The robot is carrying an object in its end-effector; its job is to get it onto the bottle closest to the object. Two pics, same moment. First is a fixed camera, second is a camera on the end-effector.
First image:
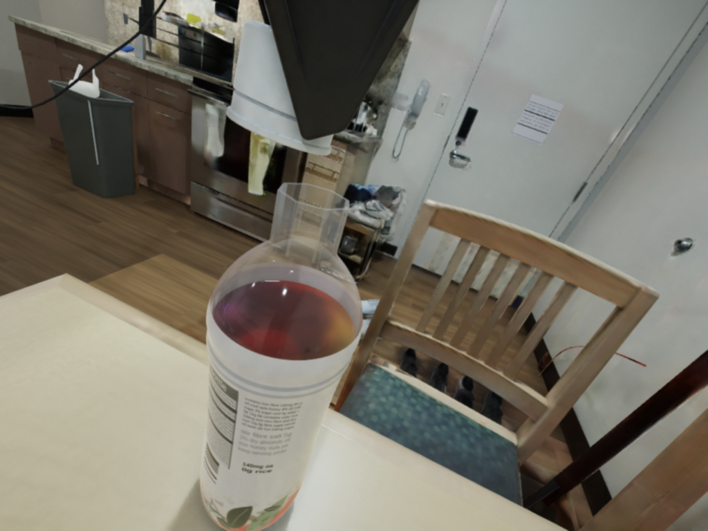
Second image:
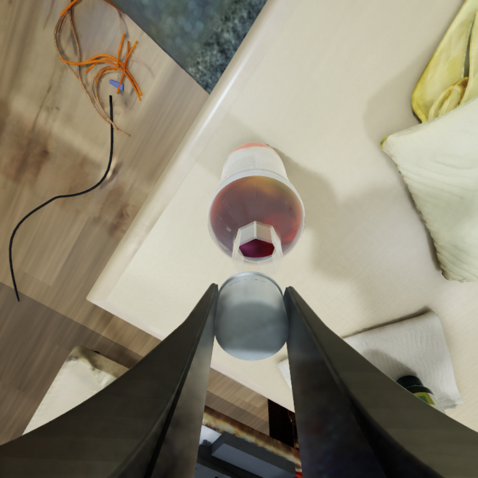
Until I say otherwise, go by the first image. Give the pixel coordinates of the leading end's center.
[281, 134]
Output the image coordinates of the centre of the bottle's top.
[315, 195]
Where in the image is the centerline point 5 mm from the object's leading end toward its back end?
[285, 117]
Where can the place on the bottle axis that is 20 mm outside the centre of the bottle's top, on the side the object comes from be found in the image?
[329, 134]
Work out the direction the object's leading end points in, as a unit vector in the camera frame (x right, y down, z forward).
[-0.37, 0.81, 0.44]
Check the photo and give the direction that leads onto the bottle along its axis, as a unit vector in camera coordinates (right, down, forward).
[-0.28, 0.84, 0.47]
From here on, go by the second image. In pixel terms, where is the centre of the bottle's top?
[257, 259]
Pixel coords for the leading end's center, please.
[250, 301]
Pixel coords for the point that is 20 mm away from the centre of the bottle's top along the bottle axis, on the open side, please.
[257, 280]
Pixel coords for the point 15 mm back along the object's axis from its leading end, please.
[250, 319]
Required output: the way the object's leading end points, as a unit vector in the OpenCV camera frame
[0.02, -0.33, 0.94]
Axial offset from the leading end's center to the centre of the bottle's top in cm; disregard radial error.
1.6 cm
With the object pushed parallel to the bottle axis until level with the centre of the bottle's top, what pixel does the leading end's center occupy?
[250, 282]
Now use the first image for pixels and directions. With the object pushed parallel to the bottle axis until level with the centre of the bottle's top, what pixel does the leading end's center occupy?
[273, 184]
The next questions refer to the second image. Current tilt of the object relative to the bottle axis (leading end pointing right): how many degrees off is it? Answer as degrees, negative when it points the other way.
-1
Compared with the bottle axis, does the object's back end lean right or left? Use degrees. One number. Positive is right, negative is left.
1
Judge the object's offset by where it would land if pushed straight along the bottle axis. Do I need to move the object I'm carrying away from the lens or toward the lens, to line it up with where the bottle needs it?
I need to move it toward the lens.
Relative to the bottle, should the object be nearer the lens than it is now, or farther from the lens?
Nearer
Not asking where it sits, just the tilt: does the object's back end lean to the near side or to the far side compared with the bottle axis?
Near side
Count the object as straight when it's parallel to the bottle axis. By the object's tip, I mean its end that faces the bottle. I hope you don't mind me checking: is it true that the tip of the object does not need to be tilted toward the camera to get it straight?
No
